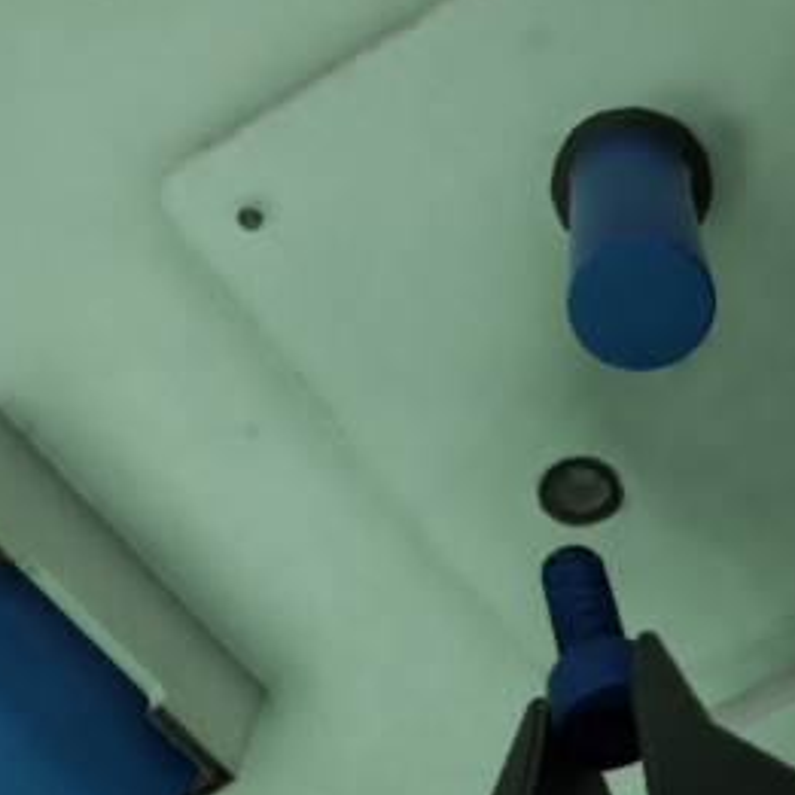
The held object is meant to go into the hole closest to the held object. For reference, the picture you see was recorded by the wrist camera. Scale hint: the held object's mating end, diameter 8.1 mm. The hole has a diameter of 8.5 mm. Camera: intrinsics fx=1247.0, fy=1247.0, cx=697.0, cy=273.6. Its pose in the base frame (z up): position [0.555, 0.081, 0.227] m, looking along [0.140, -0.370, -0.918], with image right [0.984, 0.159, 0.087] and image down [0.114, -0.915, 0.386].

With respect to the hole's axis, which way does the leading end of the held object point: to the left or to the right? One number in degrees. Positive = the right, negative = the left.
-10
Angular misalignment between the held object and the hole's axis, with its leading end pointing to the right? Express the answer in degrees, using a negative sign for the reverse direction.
-10
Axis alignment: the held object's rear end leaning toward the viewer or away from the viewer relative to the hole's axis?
Away
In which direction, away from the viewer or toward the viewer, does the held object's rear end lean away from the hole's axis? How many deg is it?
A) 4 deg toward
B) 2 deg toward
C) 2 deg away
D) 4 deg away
C
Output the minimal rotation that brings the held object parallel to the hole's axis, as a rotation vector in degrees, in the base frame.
[-1, -10, 0]
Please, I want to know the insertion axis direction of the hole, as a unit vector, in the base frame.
[0.00, 0.00, -1.00]
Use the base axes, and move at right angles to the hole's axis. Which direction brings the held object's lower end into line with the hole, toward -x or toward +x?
+x
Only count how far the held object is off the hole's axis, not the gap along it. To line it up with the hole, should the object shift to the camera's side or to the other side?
the other side
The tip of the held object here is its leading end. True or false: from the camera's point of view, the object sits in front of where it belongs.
True
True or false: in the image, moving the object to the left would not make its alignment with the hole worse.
False
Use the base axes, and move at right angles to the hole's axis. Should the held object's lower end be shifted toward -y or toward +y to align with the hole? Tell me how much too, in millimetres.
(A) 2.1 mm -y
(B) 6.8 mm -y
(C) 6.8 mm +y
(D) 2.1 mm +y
B
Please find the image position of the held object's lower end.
(572, 569)
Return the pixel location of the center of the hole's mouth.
(580, 492)
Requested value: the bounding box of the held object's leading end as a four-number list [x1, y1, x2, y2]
[540, 543, 603, 595]
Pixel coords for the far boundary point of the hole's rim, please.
(580, 516)
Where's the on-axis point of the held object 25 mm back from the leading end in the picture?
(608, 709)
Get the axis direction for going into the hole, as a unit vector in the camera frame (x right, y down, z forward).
[-0.09, -0.39, 0.92]
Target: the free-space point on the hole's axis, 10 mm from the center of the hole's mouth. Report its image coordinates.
(580, 529)
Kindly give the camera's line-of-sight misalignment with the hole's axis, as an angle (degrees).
33 deg
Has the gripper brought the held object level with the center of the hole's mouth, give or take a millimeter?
No
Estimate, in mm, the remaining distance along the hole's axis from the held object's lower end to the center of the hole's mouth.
29.2 mm
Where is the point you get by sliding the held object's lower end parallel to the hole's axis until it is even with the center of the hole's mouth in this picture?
(573, 452)
